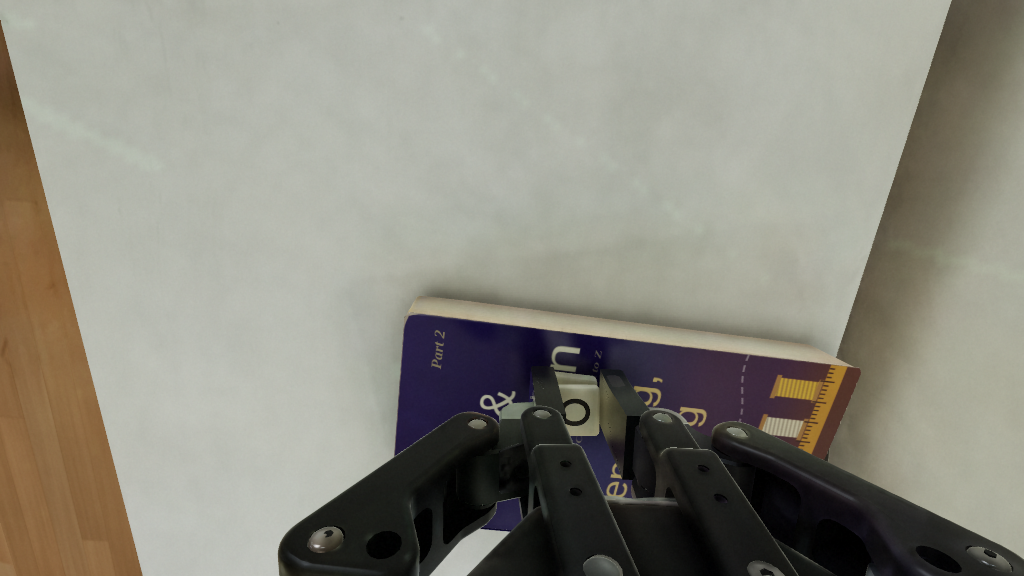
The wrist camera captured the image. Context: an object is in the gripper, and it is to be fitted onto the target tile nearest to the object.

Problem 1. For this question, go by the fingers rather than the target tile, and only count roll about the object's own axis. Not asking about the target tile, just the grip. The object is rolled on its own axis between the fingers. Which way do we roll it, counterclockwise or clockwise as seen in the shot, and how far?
Clockwise, 2.1°
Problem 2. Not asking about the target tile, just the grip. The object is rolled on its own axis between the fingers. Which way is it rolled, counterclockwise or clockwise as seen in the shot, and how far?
Counterclockwise, 2.1°
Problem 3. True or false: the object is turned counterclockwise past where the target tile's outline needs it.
True
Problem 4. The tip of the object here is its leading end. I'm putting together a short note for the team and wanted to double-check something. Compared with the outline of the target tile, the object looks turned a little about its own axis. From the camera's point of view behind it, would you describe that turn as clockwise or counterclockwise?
Counterclockwise
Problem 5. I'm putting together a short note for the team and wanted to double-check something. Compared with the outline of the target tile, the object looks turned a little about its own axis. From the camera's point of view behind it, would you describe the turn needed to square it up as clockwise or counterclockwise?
Clockwise
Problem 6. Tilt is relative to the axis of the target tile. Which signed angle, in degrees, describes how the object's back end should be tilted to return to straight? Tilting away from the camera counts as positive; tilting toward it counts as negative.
+12.4°
